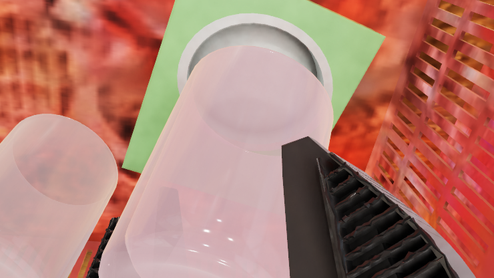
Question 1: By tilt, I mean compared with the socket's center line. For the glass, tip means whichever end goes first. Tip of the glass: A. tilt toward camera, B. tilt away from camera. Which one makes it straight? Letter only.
B
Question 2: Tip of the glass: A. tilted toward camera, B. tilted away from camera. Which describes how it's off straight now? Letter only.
A
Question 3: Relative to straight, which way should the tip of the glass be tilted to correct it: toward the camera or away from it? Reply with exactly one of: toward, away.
away
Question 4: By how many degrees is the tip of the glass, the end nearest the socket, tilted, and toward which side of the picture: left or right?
19° to the right
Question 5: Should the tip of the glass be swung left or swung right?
It should be swung left.
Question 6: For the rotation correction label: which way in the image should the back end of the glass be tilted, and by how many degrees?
Right, 19°
